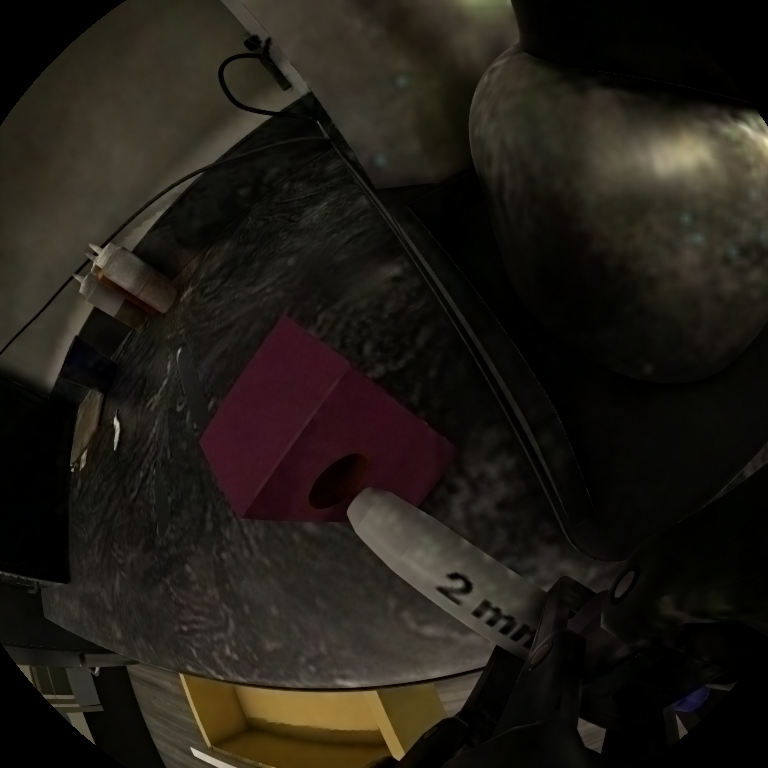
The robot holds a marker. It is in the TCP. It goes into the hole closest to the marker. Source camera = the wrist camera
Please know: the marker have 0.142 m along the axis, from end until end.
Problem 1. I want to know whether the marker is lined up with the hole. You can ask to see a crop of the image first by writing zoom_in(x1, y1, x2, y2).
zoom_in(200, 380, 530, 710)
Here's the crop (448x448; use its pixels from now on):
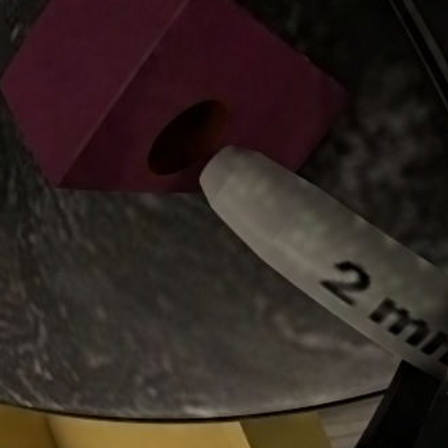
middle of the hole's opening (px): [189, 139]
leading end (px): [214, 163]
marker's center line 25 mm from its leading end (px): [308, 235]
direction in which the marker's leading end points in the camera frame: [-0.77, -0.48, 0.42]
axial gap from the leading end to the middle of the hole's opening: 6.8 mm
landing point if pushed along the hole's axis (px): [195, 143]
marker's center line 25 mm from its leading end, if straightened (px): [298, 244]

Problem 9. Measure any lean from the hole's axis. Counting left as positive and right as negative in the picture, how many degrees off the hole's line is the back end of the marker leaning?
-6.3°

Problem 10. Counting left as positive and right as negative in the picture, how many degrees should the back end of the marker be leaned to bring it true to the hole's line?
6.3°

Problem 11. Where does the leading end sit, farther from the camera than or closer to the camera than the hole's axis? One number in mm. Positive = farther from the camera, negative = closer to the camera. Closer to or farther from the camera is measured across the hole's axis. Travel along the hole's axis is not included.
3.4

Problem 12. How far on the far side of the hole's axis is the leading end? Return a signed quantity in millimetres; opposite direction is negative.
3.4

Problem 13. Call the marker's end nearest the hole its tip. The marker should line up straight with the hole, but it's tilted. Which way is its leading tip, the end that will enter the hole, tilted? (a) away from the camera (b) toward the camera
b

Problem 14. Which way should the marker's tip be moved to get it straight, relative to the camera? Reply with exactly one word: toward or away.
away
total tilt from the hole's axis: 9.4 degrees
